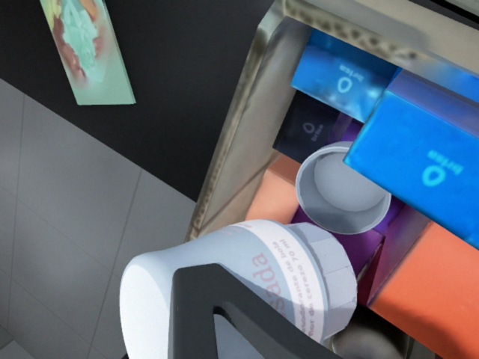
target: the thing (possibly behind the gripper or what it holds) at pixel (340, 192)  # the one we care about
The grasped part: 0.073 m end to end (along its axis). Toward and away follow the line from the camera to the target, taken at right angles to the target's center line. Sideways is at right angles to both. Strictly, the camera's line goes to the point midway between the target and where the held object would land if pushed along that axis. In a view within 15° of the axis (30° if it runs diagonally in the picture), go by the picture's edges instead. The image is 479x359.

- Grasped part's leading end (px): (310, 277)
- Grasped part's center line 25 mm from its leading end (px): (264, 292)
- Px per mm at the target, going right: 1.8
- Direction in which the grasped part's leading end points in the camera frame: [0.79, -0.08, 0.60]
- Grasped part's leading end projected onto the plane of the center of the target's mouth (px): (352, 202)
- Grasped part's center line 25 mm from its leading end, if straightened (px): (289, 317)
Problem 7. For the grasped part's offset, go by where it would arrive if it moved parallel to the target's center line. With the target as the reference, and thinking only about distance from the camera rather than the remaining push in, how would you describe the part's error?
Further from the camera than the target
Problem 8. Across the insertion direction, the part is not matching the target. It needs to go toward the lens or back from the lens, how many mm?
Toward the lens, 2 mm.
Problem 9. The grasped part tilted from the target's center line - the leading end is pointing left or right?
Right
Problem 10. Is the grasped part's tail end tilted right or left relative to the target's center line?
Left
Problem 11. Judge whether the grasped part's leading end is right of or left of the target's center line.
Right
